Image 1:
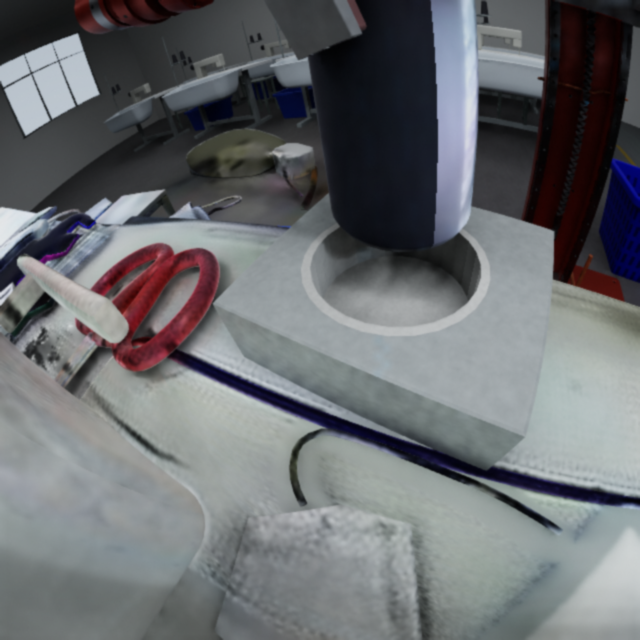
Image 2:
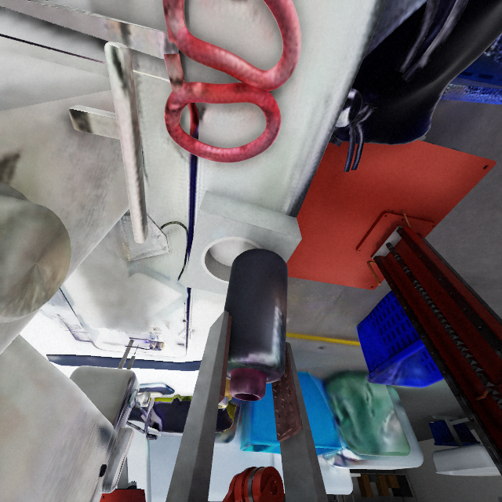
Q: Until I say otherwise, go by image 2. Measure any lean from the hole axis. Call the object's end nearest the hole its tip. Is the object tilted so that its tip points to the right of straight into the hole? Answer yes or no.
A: yes

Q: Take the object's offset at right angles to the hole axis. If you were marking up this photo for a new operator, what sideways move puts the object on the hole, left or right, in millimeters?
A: Left, 24.7 mm
